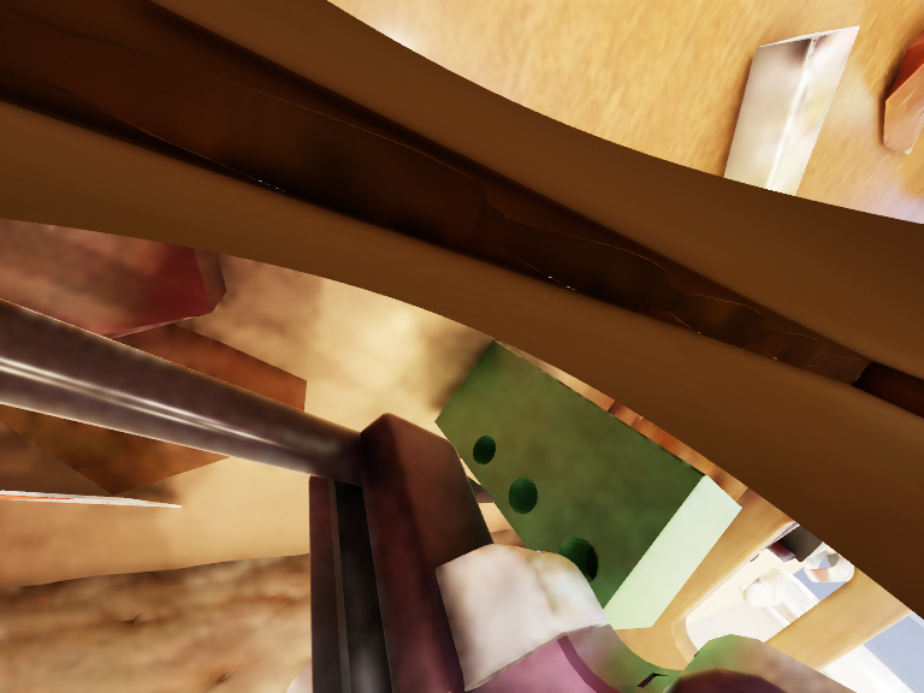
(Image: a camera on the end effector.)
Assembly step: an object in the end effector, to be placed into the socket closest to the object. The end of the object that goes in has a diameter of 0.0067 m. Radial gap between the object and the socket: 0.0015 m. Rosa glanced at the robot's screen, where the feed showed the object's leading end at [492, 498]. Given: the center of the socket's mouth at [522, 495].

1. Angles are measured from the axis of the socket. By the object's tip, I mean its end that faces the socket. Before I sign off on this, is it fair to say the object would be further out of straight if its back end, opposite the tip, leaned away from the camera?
No

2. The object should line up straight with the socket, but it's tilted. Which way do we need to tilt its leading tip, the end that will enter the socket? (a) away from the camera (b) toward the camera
b

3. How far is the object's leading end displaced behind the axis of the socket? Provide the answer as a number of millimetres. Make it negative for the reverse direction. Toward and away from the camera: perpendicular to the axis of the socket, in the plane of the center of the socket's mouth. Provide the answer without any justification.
+2.7

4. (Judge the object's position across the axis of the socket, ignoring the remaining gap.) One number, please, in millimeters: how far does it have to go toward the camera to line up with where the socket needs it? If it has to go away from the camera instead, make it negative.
+2.7 mm
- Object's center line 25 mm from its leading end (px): [434, 481]
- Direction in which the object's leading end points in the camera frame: [0.58, 0.46, 0.68]
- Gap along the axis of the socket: 9.0 mm
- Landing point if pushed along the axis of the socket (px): [512, 504]
